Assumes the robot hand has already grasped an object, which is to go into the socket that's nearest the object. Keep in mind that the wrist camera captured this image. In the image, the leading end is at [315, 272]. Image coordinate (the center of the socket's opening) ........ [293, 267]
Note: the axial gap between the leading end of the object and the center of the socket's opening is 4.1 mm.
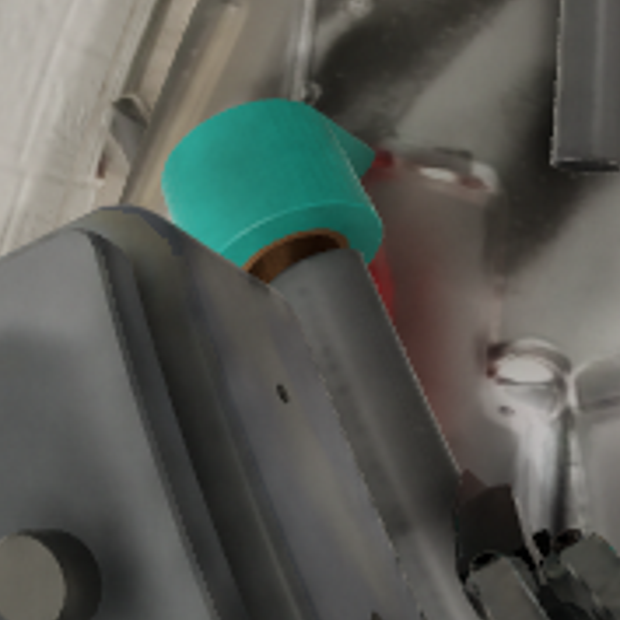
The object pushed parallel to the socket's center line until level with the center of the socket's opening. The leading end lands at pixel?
[309, 259]
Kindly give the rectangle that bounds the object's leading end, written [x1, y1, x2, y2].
[268, 248, 361, 295]
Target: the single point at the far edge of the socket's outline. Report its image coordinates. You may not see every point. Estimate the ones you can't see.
[304, 288]
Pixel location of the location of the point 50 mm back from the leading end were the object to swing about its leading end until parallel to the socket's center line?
[405, 453]
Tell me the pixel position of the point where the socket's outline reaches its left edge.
[247, 287]
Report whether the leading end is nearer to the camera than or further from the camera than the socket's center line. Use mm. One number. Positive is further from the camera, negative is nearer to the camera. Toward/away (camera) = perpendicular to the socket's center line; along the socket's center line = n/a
-0.2
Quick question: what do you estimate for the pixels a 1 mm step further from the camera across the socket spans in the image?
2.0
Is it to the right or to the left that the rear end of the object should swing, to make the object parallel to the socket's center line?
Right
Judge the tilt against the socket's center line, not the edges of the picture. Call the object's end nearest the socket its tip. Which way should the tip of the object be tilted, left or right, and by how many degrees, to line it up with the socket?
Left, 3 degrees
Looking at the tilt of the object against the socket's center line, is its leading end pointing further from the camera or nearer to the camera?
Nearer
